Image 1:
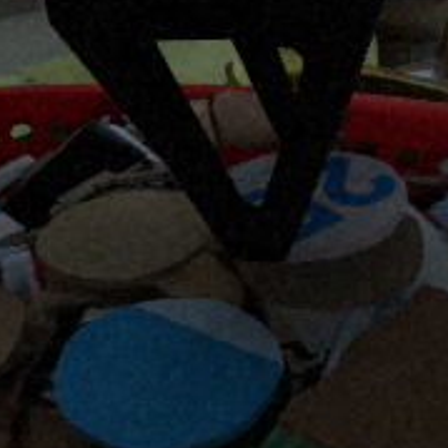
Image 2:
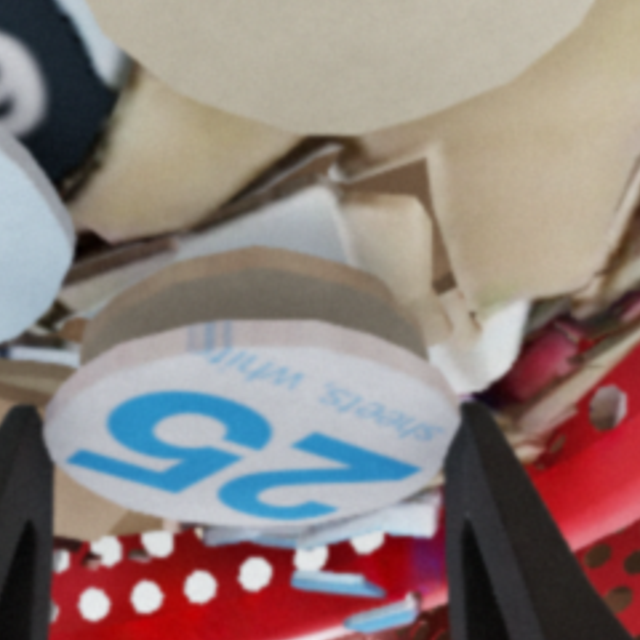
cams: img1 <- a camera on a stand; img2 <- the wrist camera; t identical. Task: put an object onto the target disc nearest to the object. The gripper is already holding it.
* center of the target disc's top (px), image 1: [329, 242]
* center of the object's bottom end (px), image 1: [304, 204]
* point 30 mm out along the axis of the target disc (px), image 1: [325, 149]
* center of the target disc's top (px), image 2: [253, 383]
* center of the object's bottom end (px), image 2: [252, 433]
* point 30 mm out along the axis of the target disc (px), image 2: [254, 563]
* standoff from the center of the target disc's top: 13 mm
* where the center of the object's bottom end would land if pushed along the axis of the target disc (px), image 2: [251, 359]
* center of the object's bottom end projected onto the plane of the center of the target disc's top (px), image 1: [306, 241]
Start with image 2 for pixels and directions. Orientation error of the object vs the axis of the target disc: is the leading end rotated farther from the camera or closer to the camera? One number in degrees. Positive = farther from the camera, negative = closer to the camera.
-1
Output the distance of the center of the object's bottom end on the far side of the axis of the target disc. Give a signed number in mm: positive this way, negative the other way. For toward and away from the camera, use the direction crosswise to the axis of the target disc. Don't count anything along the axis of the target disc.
-7
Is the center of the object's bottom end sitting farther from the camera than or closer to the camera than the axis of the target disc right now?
closer
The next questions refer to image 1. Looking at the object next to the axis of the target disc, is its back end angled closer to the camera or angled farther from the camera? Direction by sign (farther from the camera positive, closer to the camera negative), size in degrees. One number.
0
